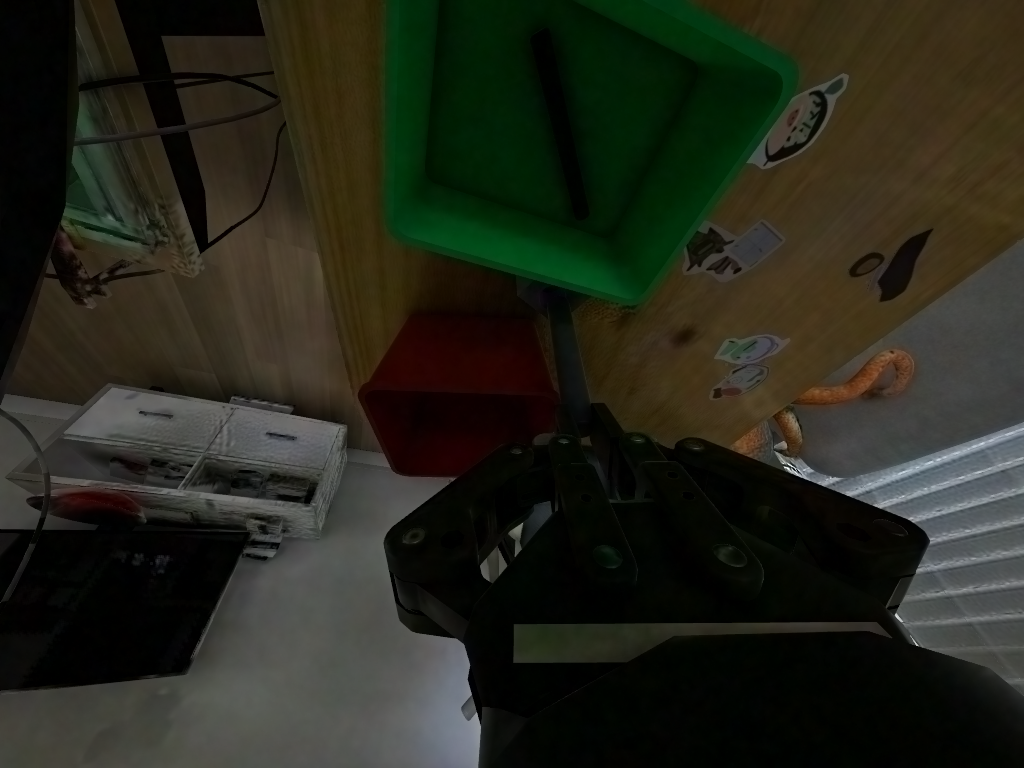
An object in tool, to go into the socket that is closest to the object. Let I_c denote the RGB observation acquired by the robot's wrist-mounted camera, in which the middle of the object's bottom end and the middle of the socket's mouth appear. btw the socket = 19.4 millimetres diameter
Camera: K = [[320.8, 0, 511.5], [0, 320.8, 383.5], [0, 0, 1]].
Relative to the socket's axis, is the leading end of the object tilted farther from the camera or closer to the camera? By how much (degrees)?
closer, 2 degrees
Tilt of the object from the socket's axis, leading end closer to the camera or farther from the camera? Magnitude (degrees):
closer, 2 degrees
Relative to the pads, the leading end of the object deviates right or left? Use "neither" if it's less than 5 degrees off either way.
neither
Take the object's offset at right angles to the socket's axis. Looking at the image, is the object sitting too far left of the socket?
No
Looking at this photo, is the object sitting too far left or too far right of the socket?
It's sitting too far right.
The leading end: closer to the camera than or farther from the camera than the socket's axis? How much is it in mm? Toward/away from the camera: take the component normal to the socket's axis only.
farther, 4 mm
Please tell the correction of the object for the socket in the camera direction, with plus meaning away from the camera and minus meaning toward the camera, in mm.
-4 mm
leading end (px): (557, 304)
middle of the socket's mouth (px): (552, 298)
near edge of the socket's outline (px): (550, 286)
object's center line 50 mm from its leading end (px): (566, 353)
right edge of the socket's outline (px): (566, 294)
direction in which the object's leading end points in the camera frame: [-0.02, -0.77, 0.64]
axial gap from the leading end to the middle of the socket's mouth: 3 mm
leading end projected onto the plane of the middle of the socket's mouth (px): (557, 301)
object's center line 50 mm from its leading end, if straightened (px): (567, 352)
